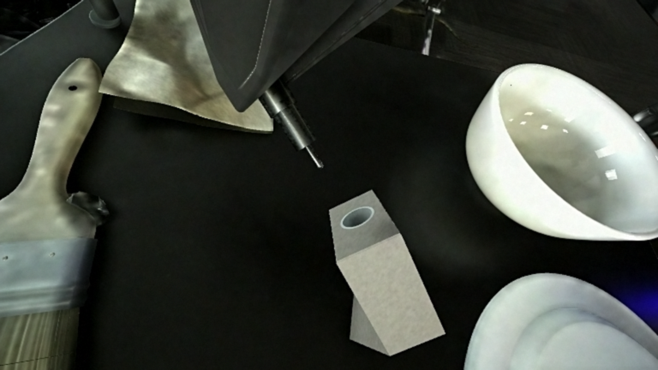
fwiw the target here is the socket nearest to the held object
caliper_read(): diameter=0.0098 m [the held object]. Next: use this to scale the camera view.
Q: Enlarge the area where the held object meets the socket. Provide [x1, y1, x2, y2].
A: [160, 40, 440, 320]
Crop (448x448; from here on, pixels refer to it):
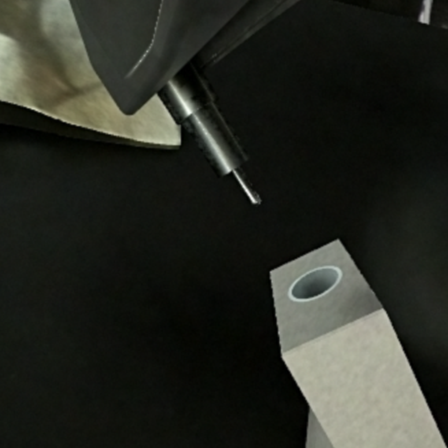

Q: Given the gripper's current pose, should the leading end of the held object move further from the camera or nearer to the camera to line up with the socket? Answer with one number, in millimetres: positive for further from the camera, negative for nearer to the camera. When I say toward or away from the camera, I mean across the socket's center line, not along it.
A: 8.2

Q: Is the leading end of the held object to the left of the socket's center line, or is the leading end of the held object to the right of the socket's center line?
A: left

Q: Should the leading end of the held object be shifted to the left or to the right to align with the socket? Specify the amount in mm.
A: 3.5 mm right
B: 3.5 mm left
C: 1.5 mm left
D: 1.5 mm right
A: A

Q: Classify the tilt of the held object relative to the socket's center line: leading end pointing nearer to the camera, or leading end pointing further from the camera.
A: nearer

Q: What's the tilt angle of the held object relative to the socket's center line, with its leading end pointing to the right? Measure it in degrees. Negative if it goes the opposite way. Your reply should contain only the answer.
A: 4.9

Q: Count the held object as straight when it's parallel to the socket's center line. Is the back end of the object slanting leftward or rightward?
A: It slants leftward.

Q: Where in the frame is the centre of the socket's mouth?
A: [314, 283]

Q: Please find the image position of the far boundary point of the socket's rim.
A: [309, 273]

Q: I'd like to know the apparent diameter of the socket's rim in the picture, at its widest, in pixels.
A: 50

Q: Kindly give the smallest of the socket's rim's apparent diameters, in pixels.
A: 24

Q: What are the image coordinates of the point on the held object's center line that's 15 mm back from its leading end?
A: [218, 143]

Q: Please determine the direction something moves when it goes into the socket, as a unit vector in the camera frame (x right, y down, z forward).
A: [0.44, 0.84, 0.32]

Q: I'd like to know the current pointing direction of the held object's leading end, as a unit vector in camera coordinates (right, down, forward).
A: [0.52, 0.82, 0.24]

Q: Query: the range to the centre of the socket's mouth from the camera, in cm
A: 10.2 cm

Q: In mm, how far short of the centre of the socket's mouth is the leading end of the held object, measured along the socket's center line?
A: 26.5 mm

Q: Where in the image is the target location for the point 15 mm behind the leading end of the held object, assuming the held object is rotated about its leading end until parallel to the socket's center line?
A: [224, 140]

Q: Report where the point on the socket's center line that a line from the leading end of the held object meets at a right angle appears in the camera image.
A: [267, 190]

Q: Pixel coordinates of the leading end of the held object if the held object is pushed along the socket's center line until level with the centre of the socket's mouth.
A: [309, 304]
